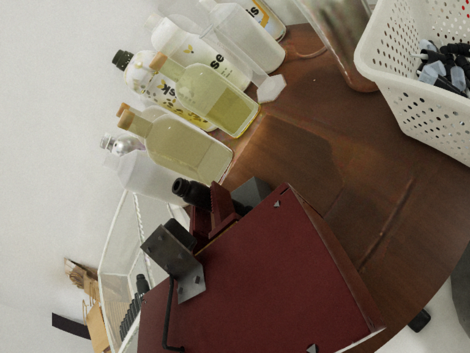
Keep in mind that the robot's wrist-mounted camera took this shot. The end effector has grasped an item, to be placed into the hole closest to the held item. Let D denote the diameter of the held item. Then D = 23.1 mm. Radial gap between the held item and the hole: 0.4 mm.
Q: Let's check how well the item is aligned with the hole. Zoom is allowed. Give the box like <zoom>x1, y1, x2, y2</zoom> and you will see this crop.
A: <zoom>170, 170, 270, 270</zoom>
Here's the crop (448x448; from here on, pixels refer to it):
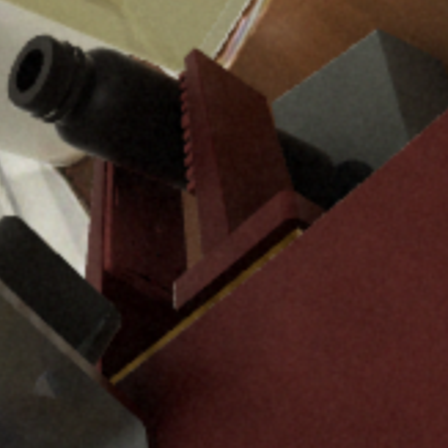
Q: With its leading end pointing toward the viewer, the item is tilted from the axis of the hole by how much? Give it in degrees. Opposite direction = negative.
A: -3
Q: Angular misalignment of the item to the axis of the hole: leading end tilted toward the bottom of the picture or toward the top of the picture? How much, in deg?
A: down, 4 deg
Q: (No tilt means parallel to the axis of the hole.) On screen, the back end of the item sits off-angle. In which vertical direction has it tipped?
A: Up
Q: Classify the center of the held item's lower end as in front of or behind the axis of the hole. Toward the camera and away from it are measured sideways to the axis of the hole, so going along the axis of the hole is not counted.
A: behind
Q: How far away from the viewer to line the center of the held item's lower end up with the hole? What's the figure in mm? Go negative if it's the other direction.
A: -7.3
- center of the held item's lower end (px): [304, 188]
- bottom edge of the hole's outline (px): [333, 245]
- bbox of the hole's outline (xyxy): [313, 159, 381, 246]
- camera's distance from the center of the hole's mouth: 24.4 cm
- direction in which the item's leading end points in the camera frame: [0.64, 0.38, 0.66]
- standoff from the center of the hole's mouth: 9.2 mm
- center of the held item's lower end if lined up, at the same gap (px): [323, 196]
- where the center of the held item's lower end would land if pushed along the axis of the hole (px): [328, 195]
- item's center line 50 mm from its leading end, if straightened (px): [154, 142]
